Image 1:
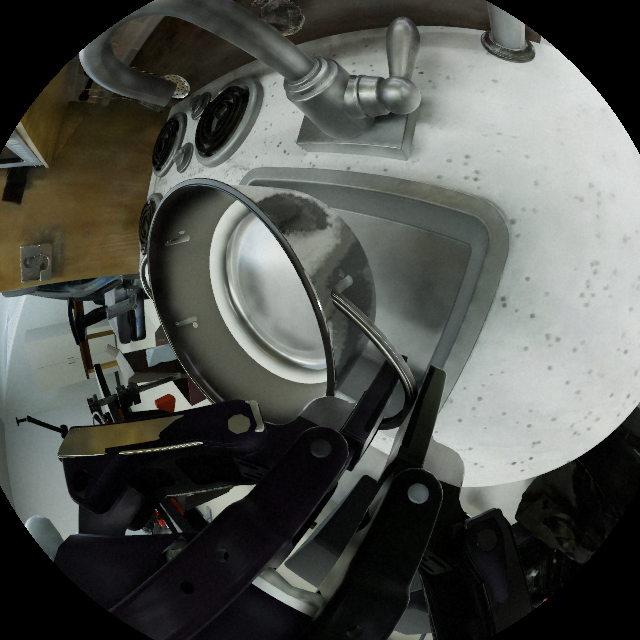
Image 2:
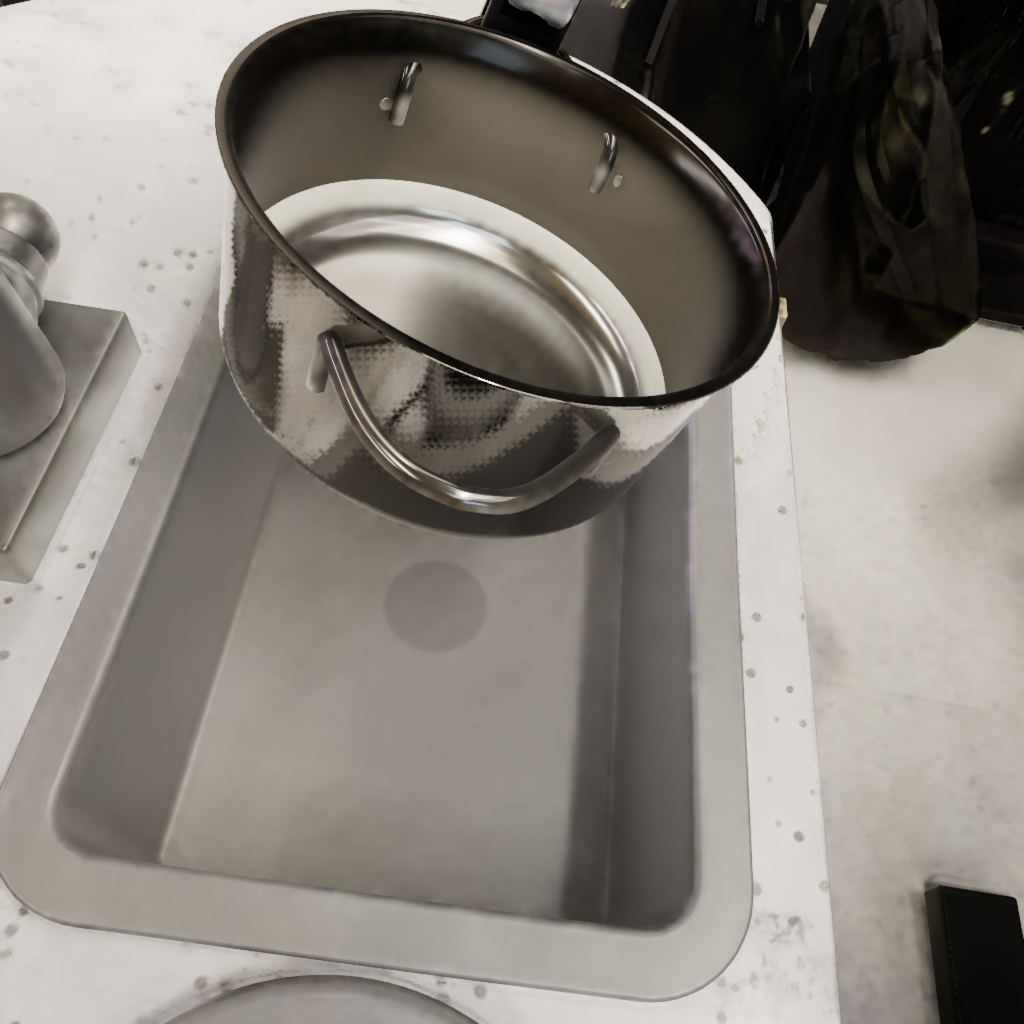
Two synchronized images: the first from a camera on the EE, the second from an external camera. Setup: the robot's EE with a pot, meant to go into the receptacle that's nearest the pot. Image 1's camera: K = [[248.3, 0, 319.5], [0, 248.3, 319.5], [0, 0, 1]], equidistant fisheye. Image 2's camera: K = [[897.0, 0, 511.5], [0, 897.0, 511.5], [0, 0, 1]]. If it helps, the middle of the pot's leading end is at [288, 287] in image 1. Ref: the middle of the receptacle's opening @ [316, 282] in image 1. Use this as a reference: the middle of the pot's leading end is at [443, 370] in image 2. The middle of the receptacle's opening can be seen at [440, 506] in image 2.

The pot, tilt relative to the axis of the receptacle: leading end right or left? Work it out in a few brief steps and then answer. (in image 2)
Leading end at [443, 370]
50 mm back along its center line: [505, 221]
If it were straight, that would be at [454, 219]
The difference has a component of 51.9 px right
At about 4.42 px/mm, that's 51.9 / 4.42 = 11.7 mm
Its back end leans asin(11.7 / 50) = 14° that way, so its leading end points left
Answer: Left

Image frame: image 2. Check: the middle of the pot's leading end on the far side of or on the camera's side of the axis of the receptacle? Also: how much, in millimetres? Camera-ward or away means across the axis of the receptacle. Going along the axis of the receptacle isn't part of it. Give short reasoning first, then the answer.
Image 2: leading end at [443, 370], receptacle at [440, 506]
Image 1: leading end at [288, 287], receptacle at [316, 282]
Let g be the gap along the axis, d the offset away from image 2's camera, and s the offset to the right in image 2
s ≈ -1.9 mm
In image 2 it looks 36.7 mm out along the axis: 0.55 g + 0.83 d + 0.01 s = 36.7
In image 1 it looks 17.1 mm out along the axis: 0.56 g - 0.79 d + 0.23 s = 17.1
Solving: g = 48.4 mm, d = 12.1 mm
Answer: Far side, 12.1 mm

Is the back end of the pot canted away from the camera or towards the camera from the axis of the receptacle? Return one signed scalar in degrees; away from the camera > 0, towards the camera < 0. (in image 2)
3
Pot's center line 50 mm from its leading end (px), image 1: [224, 320]
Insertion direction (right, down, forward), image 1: [0.55, -0.16, 0.82]
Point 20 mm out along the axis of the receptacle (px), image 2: [443, 468]
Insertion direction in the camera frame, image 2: [-0.11, 0.55, 0.83]
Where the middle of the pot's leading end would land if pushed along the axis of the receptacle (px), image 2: [436, 474]
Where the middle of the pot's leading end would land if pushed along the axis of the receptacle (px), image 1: [329, 283]
